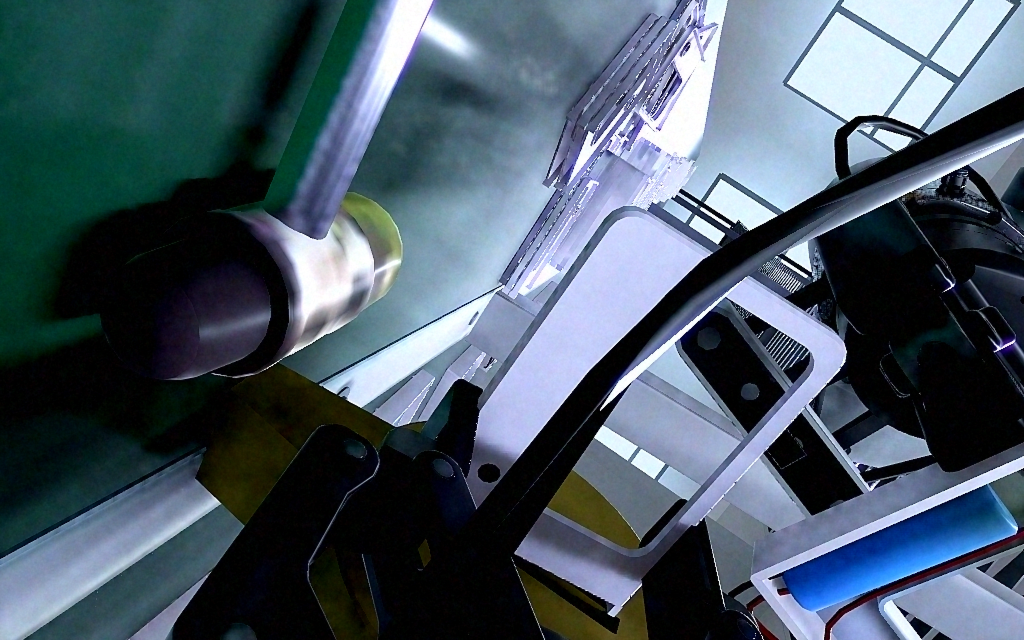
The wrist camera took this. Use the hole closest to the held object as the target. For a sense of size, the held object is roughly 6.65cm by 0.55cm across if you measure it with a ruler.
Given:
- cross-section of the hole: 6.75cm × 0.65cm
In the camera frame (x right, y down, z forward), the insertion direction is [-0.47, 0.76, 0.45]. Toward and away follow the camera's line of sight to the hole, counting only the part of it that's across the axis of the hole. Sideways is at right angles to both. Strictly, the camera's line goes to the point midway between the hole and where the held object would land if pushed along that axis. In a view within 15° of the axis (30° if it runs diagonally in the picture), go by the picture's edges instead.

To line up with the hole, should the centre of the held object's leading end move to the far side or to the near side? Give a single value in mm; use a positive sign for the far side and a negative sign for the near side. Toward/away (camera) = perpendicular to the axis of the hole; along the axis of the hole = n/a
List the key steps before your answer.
Leading end at [512, 559], hole at [517, 556]
Gap along the axis ≈ 2.5 mm
Pushed straight in, it lands at [508, 564]
Its miss has a component of 11.9 px to the near side
Scale that way ≈ 2.42 px/mm
Offset = 11.9 / 2.42 = 4.9 mm
So: 4.9
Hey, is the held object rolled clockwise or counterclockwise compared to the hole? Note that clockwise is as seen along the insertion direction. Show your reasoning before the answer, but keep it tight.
Across its leading end, its midline runs from [406, 504] to [613, 610]
Matched to the hole, that would run from [415, 485] to [612, 633]
So it's rolled about 16° counterclockwise
So: counterclockwise
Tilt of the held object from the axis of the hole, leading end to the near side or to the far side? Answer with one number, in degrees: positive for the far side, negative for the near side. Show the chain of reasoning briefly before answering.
Leading end at [512, 559]
50 mm back along its center line: [618, 427]
If it were straight, that would be at [609, 431]
The difference has a component of 9.2 px to the far side
At about 1.96 px/mm, that's 9.2 / 1.96 = 4.7 mm
Its rear end leans asin(4.7 / 50) = 5° that way, so its leading end points to the near side
So: -5
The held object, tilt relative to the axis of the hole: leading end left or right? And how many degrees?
left, 2°
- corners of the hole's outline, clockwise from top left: [423, 481], [620, 619], [616, 635], [413, 493]
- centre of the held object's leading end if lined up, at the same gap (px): [521, 550]
